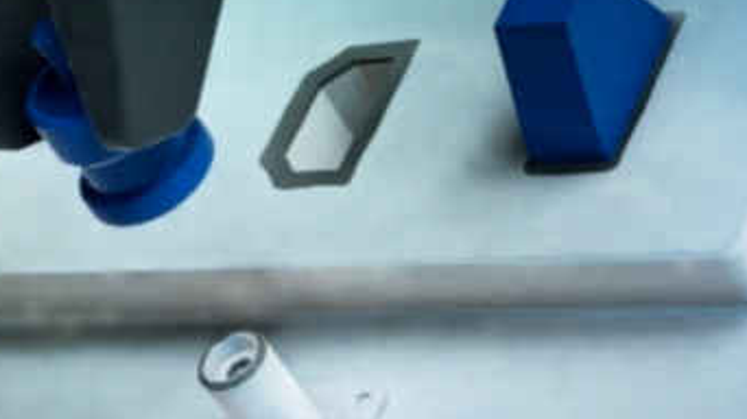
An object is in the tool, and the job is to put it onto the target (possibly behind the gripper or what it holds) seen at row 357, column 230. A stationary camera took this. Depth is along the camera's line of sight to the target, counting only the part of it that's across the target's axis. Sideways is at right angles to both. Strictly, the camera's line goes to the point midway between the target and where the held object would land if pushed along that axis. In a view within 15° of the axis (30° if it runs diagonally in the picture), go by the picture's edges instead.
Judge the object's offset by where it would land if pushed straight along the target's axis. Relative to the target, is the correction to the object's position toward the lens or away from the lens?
Away from the lens
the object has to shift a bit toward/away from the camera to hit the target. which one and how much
away, 2.4 mm
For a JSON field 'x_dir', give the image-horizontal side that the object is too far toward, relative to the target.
right
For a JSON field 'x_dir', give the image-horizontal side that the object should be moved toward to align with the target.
left
